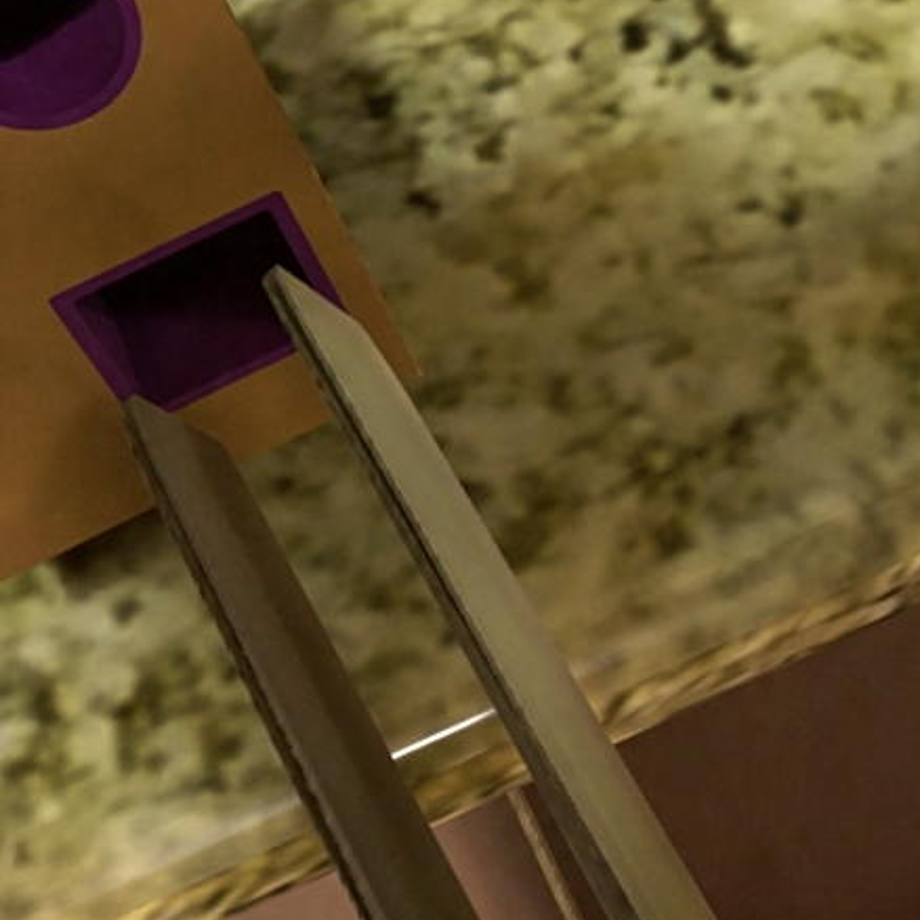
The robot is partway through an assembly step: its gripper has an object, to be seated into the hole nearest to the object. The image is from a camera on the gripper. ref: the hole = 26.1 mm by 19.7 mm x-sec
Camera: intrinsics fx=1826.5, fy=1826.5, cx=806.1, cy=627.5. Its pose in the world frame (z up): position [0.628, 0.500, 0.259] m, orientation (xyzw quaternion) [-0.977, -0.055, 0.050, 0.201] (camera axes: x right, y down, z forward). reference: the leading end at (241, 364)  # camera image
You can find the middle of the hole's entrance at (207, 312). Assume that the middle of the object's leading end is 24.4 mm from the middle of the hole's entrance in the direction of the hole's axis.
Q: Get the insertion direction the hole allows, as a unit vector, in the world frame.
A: [-0.56, 0.79, -0.25]
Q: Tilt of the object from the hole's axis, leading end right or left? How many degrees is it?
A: left, 4 degrees
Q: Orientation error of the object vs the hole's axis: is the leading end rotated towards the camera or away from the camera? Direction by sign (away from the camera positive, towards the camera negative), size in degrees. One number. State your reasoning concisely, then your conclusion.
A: Leading end at (241, 364)
50 mm back along its center line: (414, 684)
If it were straight, that would be at (369, 660)
The difference has a component of 43.7 px away from the camera
At about 6.75 px/mm, that's 43.7 / 6.75 = 6.5 mm
Its rear end leans asin(6.5 / 50) = 7° that way, so its leading end points towards the camera
Answer: -7
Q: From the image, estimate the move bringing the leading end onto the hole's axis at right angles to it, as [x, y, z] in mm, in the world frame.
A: [-0.6, -3.3, -9.0]
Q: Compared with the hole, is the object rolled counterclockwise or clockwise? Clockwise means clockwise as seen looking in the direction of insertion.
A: counterclockwise
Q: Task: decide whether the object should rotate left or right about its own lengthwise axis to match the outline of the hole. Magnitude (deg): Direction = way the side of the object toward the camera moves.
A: right, 19 degrees
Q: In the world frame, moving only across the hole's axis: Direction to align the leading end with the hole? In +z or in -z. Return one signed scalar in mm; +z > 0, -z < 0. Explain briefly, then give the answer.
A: Move right ≈ -1.3 mm, along [0.83, 0.55, -0.12]
Move away from the camera ≈ 9.5 mm, along [0.05, -0.28, -0.96]
z: -1.3 × -0.12 + 9.5 × -0.96 = -9.0 mm
Answer: -9.0
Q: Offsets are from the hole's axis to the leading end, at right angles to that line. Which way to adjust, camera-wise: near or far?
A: Far.
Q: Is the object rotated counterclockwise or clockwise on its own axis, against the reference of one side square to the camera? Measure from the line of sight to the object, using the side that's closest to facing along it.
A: counterclockwise
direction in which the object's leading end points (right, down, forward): [-0.50, -0.72, 0.48]
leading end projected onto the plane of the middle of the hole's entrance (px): (191, 248)
